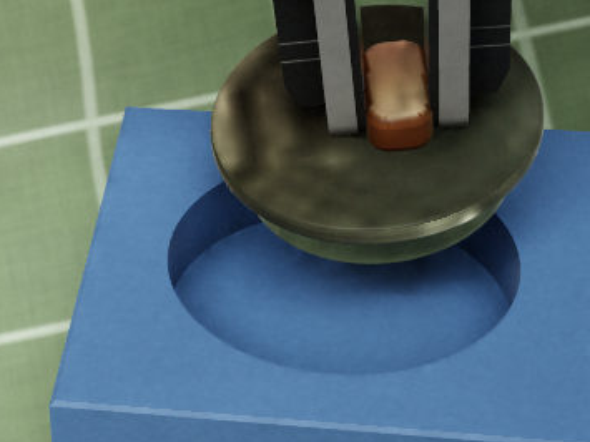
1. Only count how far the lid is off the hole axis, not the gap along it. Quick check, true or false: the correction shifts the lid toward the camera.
True
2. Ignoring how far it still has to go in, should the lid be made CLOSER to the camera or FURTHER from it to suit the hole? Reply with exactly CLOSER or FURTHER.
CLOSER
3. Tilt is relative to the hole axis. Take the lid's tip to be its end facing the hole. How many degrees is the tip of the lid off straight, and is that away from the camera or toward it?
10°, away from the camera
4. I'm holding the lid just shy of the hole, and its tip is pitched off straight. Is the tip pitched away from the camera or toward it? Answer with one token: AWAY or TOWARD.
AWAY
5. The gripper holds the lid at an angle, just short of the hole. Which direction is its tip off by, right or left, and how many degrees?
Right, 5 degrees
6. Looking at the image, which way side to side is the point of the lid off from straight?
Right
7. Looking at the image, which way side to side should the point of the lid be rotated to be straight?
Left
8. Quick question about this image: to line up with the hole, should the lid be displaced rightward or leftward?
It should be displaced leftward.
